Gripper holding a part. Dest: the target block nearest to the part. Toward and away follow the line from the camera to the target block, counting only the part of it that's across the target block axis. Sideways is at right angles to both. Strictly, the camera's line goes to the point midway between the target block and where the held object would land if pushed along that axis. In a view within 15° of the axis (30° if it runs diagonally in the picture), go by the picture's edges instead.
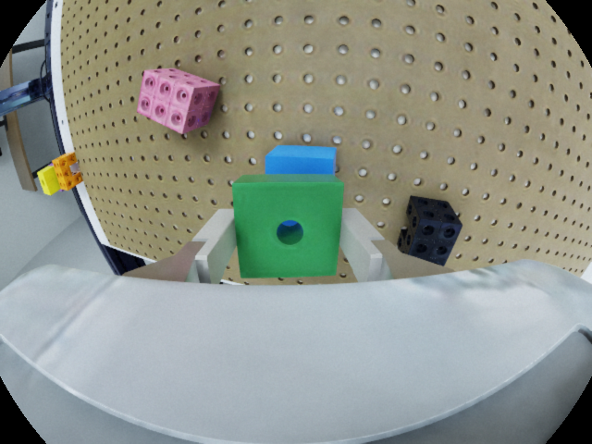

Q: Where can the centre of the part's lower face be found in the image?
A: (287, 217)
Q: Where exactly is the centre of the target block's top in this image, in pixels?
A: (295, 194)
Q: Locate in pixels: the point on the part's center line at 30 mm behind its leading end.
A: (288, 233)
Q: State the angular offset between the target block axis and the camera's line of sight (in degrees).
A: 30°
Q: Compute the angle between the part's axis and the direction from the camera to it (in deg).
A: 19°
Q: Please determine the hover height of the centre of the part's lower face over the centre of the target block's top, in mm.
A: 25.5 mm
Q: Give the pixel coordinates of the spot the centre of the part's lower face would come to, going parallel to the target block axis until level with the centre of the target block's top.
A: (296, 200)
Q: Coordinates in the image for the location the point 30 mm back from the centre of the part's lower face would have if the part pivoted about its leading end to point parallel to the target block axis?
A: (274, 243)
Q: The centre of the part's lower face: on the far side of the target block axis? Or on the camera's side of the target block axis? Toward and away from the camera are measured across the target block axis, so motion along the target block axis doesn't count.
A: Far side
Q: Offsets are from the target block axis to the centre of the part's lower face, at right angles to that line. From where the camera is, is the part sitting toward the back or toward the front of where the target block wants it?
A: back
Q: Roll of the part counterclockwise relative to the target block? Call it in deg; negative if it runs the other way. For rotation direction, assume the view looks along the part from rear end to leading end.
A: 0
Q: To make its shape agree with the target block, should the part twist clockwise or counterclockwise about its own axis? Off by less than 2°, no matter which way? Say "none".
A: none
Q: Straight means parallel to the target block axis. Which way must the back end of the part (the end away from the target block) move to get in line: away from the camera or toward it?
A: Away from the camera
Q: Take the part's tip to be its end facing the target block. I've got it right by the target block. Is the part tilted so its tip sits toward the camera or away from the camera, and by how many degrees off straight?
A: Tip away from the camera, 19°
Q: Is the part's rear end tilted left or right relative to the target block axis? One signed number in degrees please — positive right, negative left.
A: 8
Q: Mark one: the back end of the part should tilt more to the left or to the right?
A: left
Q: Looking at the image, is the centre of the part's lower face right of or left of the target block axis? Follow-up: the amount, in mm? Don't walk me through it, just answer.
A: Right, 1.9 mm
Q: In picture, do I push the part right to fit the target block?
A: No
